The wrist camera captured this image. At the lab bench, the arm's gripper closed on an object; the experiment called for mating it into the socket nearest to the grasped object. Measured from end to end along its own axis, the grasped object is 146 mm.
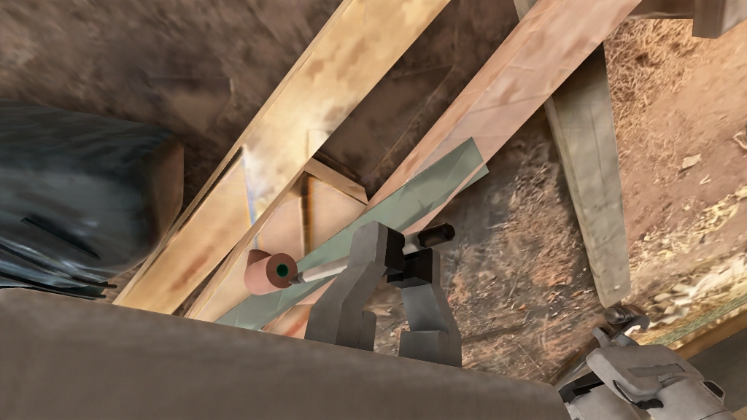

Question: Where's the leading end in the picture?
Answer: (288, 281)
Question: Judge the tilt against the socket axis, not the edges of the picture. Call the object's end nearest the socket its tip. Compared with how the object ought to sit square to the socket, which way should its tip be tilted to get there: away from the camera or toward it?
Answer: Toward it
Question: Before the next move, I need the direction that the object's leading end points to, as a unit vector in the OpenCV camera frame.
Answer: [-0.62, 0.31, 0.72]
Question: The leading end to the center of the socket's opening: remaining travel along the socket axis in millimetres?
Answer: 2 mm
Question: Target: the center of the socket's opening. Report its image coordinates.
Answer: (282, 270)
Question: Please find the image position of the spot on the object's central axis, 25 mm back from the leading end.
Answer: (303, 277)
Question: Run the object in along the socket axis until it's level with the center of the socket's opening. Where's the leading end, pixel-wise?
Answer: (286, 282)
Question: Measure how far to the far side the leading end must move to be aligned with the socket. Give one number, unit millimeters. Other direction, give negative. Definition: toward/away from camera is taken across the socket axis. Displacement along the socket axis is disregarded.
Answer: -1
